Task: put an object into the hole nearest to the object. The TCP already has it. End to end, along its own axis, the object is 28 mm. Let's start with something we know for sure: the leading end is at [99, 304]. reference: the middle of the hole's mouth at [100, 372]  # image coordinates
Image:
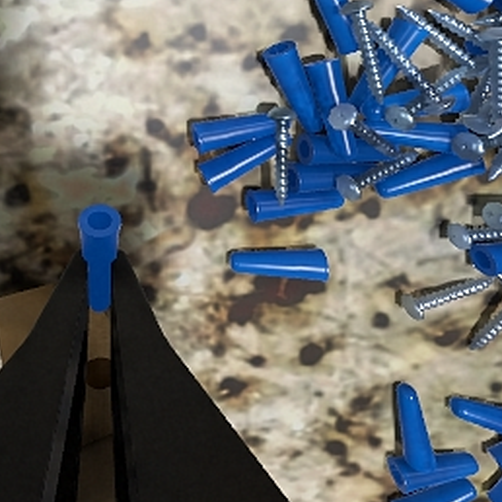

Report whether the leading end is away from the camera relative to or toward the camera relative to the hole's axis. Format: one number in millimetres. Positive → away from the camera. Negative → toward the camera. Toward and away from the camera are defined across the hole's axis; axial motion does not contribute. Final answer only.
3
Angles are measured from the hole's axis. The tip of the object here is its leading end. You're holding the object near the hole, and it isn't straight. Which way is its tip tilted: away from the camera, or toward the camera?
away
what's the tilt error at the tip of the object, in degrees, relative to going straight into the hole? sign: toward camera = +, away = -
-14°
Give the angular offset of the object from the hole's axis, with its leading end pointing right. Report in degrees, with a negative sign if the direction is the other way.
0
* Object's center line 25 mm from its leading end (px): [99, 230]
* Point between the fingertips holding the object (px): [100, 269]
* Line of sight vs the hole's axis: 43°
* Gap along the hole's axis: 17 mm
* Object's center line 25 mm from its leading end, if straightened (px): [99, 211]
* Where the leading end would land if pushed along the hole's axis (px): [99, 362]
